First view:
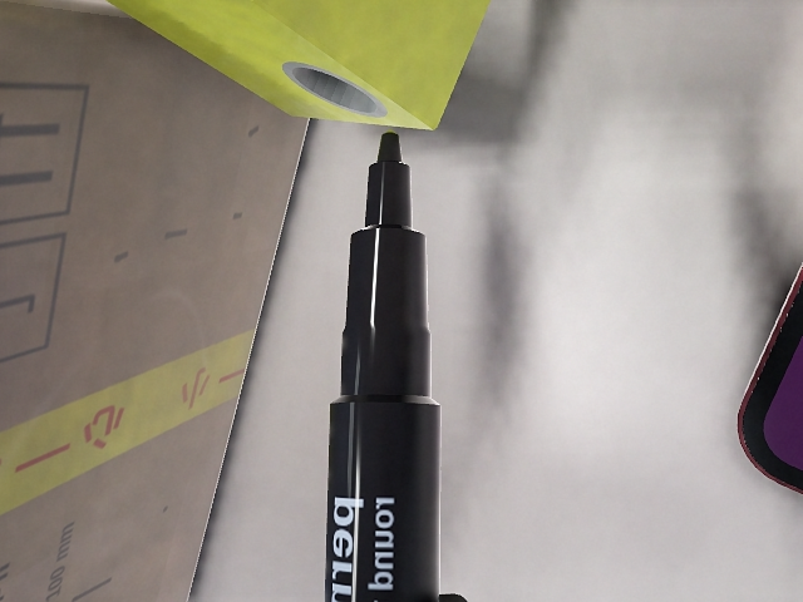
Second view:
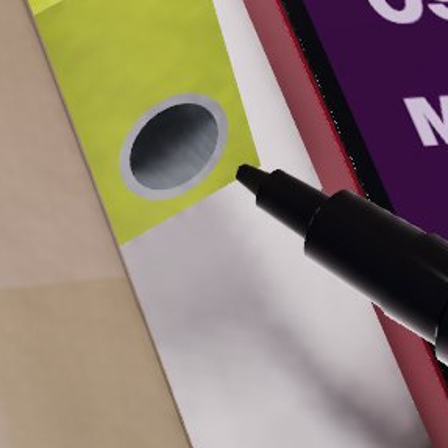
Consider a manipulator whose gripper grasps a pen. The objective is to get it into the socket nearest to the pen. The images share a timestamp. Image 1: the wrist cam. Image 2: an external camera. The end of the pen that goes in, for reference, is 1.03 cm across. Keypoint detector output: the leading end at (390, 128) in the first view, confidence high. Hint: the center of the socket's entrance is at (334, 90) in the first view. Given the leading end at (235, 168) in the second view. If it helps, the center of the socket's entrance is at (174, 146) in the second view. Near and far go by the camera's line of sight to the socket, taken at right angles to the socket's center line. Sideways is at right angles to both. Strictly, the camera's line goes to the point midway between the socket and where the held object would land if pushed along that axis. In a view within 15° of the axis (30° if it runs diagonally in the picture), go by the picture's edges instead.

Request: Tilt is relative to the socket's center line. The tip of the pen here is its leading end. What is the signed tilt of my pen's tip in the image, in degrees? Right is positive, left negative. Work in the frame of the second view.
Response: -14°
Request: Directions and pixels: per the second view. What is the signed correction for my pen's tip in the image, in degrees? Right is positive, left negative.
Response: 14°
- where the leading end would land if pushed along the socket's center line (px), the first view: (396, 115)
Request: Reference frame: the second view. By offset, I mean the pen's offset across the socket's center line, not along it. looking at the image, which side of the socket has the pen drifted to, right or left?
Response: right
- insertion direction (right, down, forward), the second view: [-0.52, -0.52, 0.68]
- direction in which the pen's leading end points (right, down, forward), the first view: [0.01, -0.99, 0.17]
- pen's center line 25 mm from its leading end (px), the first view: (387, 312)
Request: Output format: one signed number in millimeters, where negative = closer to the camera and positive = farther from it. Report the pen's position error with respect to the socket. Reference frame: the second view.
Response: 8
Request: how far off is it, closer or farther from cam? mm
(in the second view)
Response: farther, 8 mm
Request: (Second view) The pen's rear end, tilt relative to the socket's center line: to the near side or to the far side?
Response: far side
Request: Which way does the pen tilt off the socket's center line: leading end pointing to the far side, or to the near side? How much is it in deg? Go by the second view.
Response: 18° to the near side
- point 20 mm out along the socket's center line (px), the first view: (276, 226)
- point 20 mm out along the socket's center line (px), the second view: (254, 231)
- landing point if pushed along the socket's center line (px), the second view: (227, 160)
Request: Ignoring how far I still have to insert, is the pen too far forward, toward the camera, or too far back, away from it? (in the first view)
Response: It's too far forward.
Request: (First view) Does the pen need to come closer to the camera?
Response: No.
